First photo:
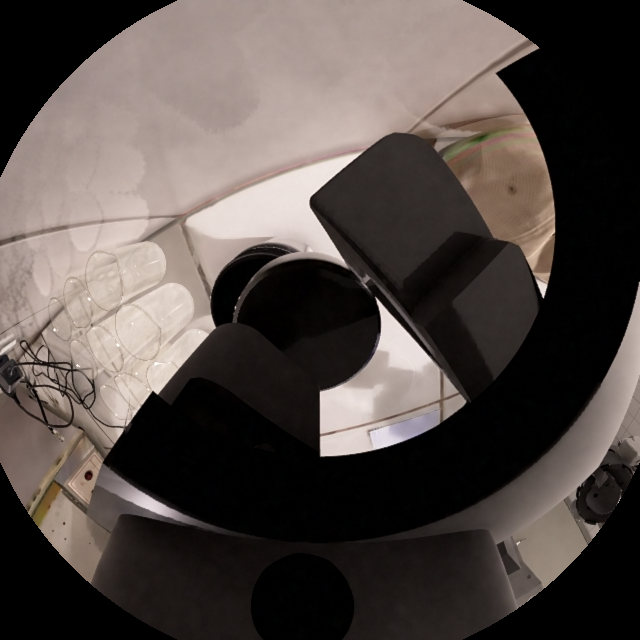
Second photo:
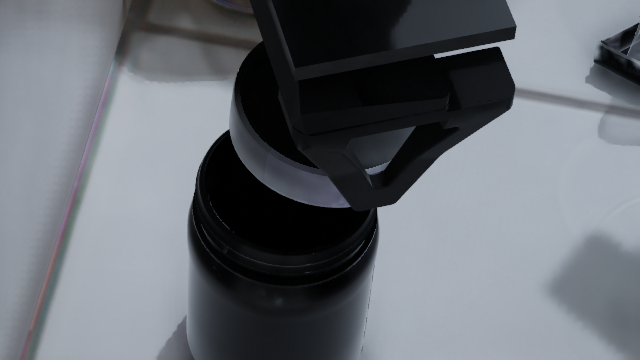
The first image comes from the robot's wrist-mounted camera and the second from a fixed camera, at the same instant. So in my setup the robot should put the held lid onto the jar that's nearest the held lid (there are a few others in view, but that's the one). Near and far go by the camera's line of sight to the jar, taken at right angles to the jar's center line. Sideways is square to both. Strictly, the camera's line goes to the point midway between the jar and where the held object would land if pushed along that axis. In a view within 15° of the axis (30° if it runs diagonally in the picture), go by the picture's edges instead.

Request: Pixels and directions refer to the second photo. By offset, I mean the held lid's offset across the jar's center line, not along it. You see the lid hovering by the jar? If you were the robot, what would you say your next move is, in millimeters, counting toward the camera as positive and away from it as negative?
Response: +20 mm

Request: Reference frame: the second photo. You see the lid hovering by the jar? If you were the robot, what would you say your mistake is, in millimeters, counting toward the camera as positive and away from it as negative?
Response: -20 mm

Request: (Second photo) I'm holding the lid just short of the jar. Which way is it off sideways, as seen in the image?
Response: Right.

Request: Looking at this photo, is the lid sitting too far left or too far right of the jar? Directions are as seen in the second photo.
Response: It's sitting too far right.

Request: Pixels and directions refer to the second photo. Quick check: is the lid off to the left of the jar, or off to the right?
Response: It's off to the right.

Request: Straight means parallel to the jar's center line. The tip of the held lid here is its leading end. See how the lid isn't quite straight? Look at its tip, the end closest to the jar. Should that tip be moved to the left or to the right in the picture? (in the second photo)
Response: Right

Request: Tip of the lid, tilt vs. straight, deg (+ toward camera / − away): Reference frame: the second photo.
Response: 2°
